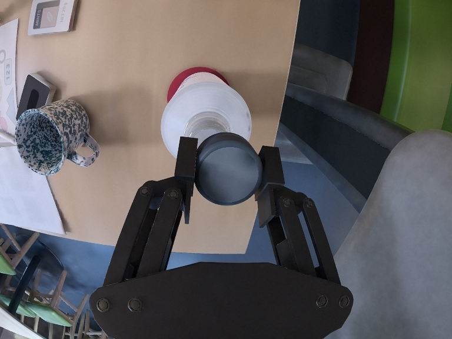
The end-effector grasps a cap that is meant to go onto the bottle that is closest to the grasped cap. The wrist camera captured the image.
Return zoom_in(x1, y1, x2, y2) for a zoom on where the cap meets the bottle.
zoom_in(140, 100, 270, 230)
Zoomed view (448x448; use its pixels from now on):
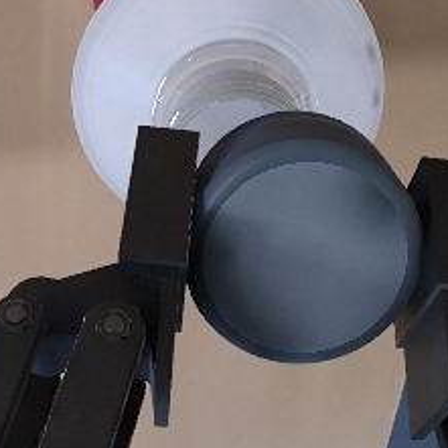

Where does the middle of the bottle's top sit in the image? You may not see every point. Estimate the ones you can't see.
(239, 165)

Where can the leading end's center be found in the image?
(292, 215)

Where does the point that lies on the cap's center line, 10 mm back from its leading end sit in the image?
(299, 239)

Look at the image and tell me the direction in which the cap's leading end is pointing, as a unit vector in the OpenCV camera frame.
[-0.10, -0.36, 0.93]

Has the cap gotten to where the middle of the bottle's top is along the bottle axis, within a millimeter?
no

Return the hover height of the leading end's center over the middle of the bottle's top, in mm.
17

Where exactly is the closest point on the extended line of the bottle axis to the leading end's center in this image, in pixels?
(246, 212)

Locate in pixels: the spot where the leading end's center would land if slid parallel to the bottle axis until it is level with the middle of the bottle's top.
(280, 168)

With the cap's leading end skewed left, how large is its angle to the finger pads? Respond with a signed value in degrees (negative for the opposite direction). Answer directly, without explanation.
0

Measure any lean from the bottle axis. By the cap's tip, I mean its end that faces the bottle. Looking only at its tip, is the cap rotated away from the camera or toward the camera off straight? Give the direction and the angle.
Away from the camera, 7°

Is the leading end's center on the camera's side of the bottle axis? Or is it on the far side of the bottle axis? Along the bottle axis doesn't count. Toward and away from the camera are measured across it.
far side

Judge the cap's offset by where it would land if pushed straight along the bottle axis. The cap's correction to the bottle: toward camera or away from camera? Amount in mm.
Toward camera, 2 mm.
